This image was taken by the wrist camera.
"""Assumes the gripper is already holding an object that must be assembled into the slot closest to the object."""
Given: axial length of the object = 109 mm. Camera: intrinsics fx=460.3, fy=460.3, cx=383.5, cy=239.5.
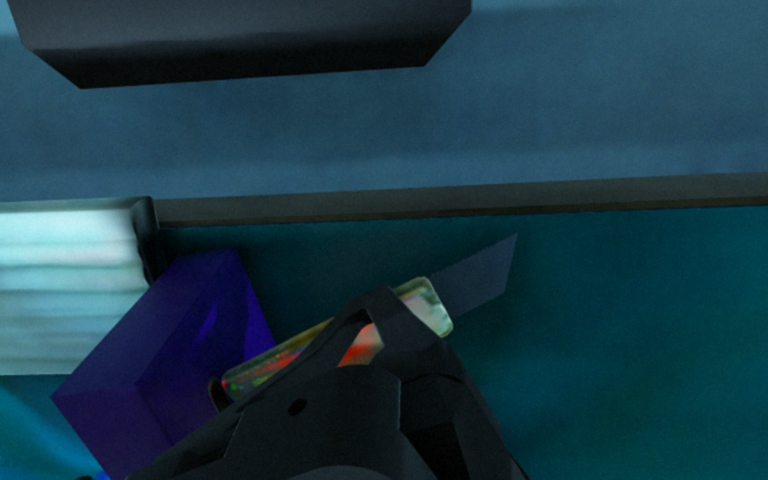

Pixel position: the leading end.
[239, 400]
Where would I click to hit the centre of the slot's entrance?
[226, 410]
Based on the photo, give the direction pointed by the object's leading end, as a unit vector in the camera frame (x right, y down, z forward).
[-0.89, 0.46, 0.10]
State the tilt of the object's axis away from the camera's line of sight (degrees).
61.2 degrees
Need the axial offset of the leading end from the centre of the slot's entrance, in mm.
5.1 mm
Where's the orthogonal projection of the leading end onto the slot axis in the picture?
[240, 409]
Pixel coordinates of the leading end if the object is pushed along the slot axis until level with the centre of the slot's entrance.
[226, 402]
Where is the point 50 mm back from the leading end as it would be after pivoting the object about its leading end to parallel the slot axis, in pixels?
[381, 382]
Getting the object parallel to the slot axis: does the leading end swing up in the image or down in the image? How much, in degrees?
up, 17.1 degrees
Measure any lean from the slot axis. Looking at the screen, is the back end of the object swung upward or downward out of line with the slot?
upward
